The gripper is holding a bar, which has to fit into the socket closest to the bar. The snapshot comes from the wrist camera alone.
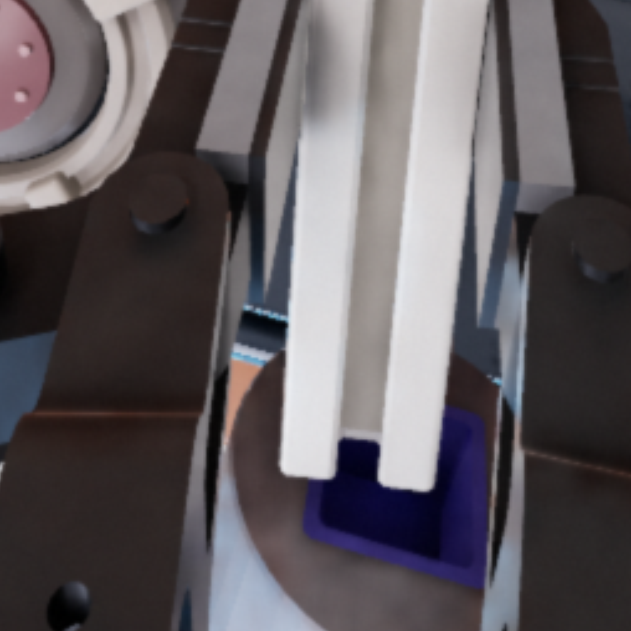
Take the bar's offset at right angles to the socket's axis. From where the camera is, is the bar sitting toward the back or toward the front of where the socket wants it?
front
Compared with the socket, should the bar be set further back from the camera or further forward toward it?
Further back
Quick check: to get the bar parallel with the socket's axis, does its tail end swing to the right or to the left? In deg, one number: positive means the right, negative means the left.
10.8
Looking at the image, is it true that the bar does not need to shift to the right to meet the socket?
No
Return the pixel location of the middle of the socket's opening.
(400, 470)
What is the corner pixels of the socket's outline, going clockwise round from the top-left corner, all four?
(337, 384), (472, 424), (473, 571), (317, 524)
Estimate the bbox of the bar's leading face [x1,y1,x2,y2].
[277, 342, 435, 492]
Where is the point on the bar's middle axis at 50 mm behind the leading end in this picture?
(388, 114)
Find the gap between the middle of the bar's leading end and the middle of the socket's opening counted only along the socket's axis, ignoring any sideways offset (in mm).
10.4 mm
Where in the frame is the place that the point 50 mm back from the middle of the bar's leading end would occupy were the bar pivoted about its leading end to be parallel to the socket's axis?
(462, 126)
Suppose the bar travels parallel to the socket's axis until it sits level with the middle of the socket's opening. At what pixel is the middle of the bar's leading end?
(343, 464)
